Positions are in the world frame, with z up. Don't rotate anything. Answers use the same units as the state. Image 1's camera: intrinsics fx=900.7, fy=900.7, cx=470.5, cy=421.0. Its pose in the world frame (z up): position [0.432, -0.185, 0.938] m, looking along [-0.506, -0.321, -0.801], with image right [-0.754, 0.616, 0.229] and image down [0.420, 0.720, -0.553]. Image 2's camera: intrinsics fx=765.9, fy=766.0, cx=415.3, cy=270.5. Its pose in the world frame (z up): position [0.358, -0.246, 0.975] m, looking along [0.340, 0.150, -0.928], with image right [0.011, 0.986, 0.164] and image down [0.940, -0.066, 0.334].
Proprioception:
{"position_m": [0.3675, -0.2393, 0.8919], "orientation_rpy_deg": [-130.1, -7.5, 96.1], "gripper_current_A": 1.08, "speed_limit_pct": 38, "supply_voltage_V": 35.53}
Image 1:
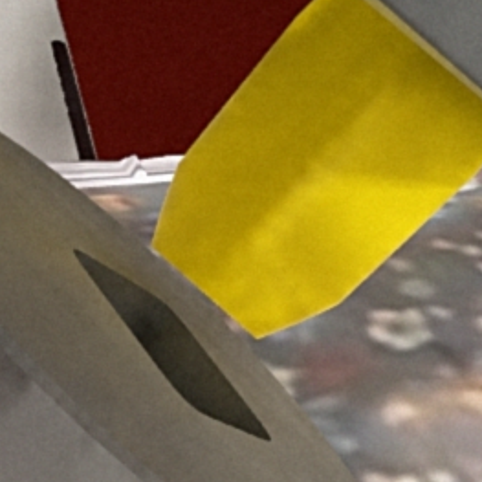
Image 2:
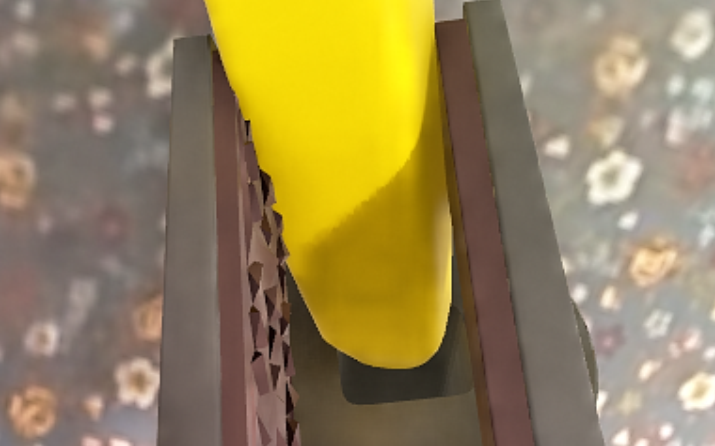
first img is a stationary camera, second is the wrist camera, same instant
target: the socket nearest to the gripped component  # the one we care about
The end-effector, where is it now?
[0.3675, -0.2393, 0.8919]
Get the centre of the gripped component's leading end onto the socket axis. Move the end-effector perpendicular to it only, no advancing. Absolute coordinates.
[0.3673, -0.2372, 0.8916]
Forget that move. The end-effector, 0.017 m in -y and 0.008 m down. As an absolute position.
[0.3675, -0.2563, 0.8839]
